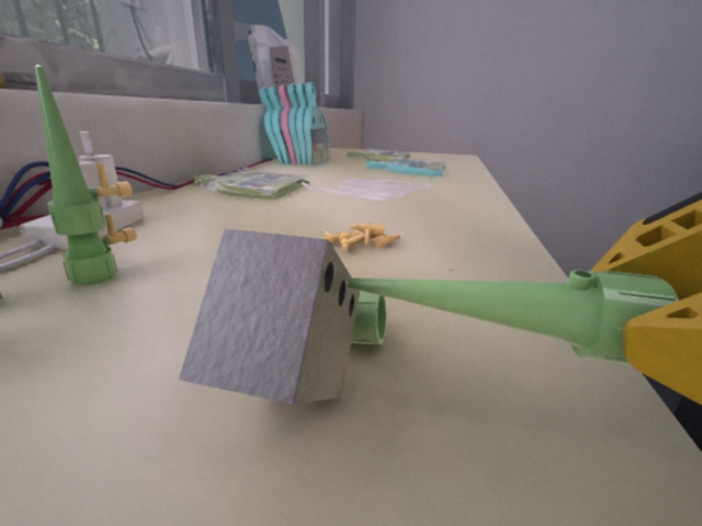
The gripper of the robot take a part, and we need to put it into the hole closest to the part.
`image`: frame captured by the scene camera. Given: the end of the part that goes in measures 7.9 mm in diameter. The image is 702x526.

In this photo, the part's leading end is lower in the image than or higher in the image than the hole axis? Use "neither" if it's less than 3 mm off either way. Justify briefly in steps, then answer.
Leading end at [346, 282], hole at [342, 293]
Gap along the axis ≈ 1.4 mm
Pushed straight in, it lands at [342, 281]
Its miss has a component of 11.3 px up in the image
Scale that way ≈ 2.55 px/mm
Offset = 11.3 / 2.55 = 4.4 mm
Final answer: Higher

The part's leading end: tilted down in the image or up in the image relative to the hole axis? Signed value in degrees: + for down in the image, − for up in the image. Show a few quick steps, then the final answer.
Leading end at [346, 282]
50 mm back along its center line: [480, 300]
If it were straight, that would be at [480, 300]
The difference has a component of 0.3 px down in the image
At about 2.77 px/mm, that's 0.3 / 2.77 = 0.1 mm
Its tail end leans asin(0.1 / 50) = 0° that way
Final answer: 0

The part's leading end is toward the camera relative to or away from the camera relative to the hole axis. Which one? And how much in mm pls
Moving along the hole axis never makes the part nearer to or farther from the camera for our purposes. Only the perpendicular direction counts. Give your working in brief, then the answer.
Leading end at [346, 282], hole at [342, 293]
Gap along the axis ≈ 1.4 mm
Pushed straight in, it lands at [342, 281]
Its miss has a component of 0.7 px toward the camera
Scale that way ≈ 0.59 px/mm
Offset = 0.7 / 0.59 = 1.2 mm
Final answer: Toward, 1.2 mm

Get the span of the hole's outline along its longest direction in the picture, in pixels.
26 px

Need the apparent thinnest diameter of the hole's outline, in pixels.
6 px

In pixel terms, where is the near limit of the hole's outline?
[338, 293]

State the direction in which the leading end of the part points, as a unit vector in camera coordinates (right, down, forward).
[-0.97, -0.12, 0.22]

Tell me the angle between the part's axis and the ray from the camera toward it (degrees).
77 degrees
